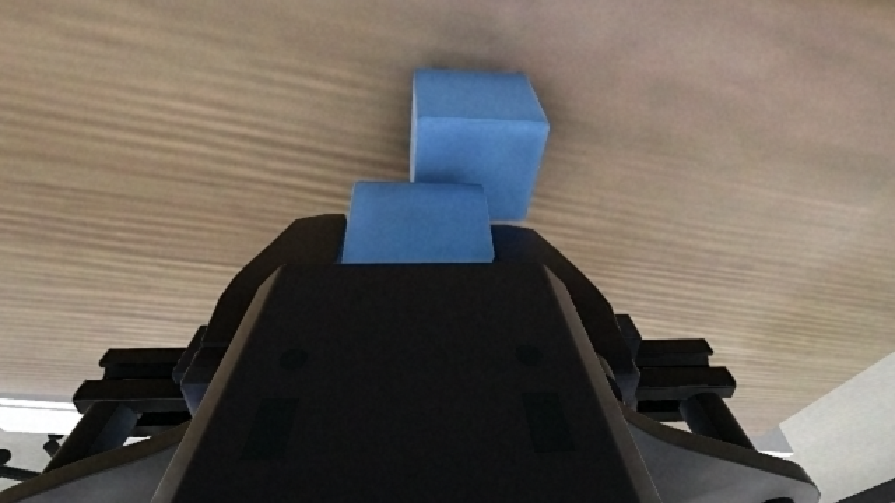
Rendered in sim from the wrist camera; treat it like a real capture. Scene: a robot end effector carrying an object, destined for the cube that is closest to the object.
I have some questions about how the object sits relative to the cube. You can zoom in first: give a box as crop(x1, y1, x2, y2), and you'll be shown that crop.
crop(270, 0, 700, 430)
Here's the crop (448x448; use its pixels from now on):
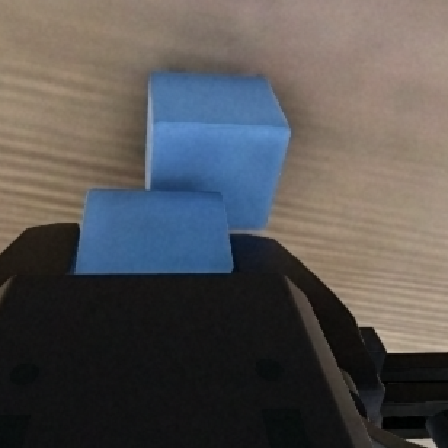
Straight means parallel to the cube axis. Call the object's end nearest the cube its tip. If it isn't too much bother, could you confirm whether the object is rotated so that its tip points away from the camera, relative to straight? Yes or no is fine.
No
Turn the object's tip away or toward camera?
away
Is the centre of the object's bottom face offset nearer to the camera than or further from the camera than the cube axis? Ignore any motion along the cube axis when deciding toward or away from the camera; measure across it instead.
further
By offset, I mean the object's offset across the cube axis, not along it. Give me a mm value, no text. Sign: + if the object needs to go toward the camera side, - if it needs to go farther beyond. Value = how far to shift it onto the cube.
10.1
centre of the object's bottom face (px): (153, 236)
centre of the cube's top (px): (214, 184)
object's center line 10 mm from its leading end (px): (154, 268)
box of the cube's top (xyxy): [147, 123, 293, 234]
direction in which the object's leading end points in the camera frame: [-0.05, -0.74, 0.67]
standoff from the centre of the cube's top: 4.3 mm
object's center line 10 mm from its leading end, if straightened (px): (154, 266)
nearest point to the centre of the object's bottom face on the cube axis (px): (216, 196)
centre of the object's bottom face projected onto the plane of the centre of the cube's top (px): (153, 224)
